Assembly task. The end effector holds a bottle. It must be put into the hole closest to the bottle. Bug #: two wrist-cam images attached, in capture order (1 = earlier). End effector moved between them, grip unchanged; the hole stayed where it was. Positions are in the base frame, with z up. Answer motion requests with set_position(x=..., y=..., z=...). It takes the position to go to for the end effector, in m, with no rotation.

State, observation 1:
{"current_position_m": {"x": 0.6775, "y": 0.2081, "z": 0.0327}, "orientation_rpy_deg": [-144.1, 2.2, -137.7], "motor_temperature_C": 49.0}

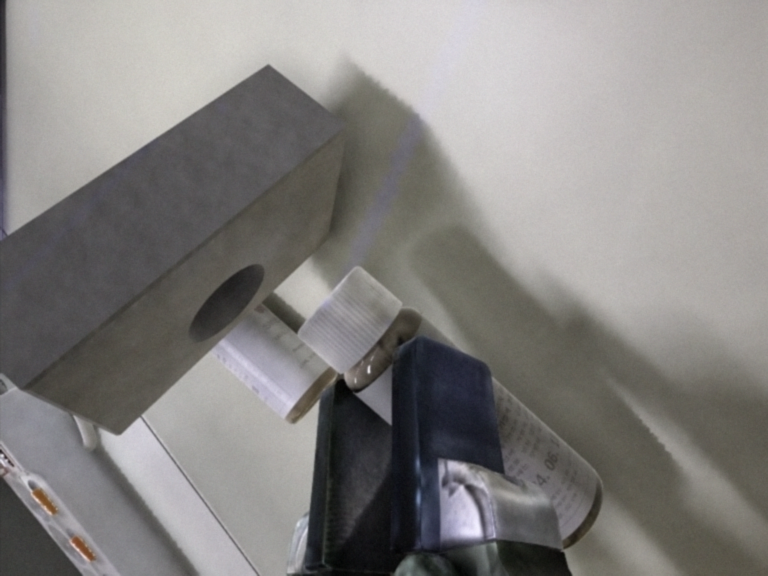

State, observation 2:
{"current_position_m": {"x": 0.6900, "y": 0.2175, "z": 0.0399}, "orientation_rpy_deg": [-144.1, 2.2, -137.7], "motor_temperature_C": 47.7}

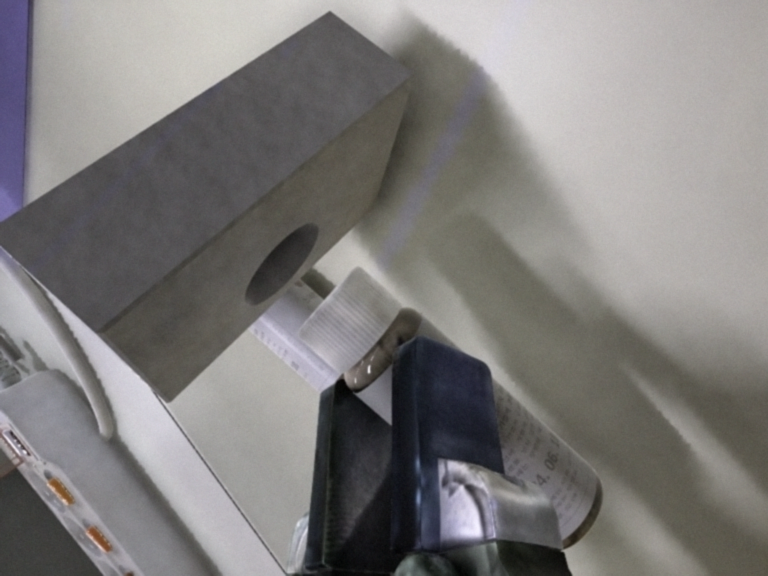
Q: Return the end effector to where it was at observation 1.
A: set_position(x=0.6775, y=0.2081, z=0.0327)
